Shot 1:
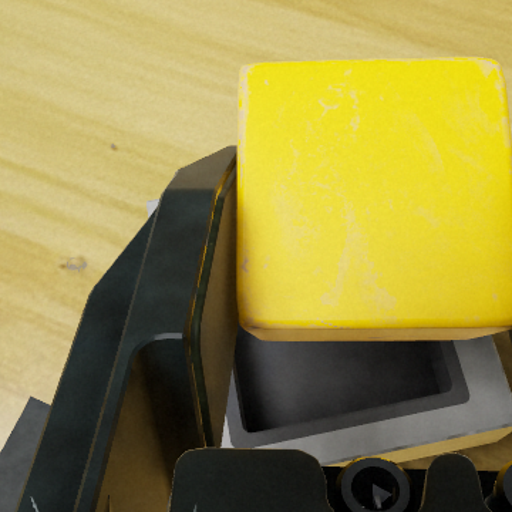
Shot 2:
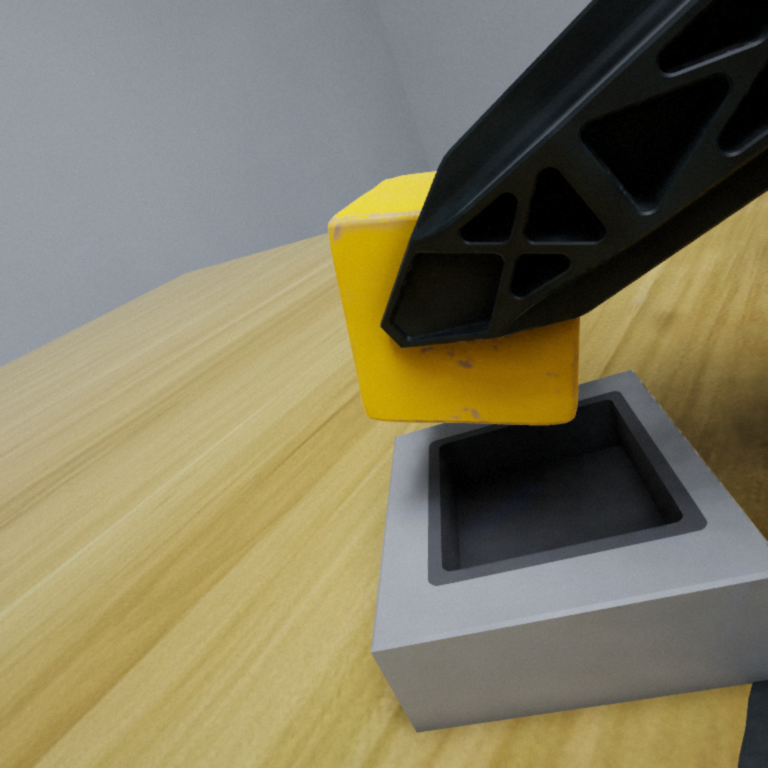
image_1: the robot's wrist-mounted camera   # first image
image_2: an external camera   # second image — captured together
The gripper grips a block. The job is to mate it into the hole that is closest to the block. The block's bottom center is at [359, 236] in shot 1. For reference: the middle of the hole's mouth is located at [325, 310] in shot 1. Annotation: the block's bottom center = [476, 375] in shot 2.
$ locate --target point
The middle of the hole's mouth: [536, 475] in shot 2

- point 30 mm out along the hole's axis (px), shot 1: [326, 260]
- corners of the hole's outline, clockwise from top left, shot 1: [210, 239], [396, 202], [454, 390], [243, 434]
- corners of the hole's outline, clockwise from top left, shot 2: [438, 445], [610, 398], [686, 520], [441, 573]
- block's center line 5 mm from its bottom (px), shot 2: [475, 354]
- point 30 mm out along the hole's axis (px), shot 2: [499, 357]
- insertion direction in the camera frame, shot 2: [0.36, 0.84, 0.40]
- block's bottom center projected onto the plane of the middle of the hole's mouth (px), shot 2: [506, 460]
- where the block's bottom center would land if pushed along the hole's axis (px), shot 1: [354, 278]

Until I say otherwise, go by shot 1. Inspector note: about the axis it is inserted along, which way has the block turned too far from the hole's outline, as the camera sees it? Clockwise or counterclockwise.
clockwise

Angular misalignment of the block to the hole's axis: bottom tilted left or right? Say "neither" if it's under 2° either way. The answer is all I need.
neither

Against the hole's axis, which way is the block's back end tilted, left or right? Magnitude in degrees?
1° right

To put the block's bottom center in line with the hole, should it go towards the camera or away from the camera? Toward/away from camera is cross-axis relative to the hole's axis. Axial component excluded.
towards

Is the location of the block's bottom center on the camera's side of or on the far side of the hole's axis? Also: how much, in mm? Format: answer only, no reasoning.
8.0 mm to the far side

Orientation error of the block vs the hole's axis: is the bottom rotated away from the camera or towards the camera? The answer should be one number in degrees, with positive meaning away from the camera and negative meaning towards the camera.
13

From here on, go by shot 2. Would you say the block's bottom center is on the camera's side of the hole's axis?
no

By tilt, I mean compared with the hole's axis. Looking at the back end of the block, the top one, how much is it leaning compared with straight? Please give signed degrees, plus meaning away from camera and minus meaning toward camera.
-3°

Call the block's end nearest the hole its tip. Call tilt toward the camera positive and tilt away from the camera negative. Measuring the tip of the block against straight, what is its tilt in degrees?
-3°
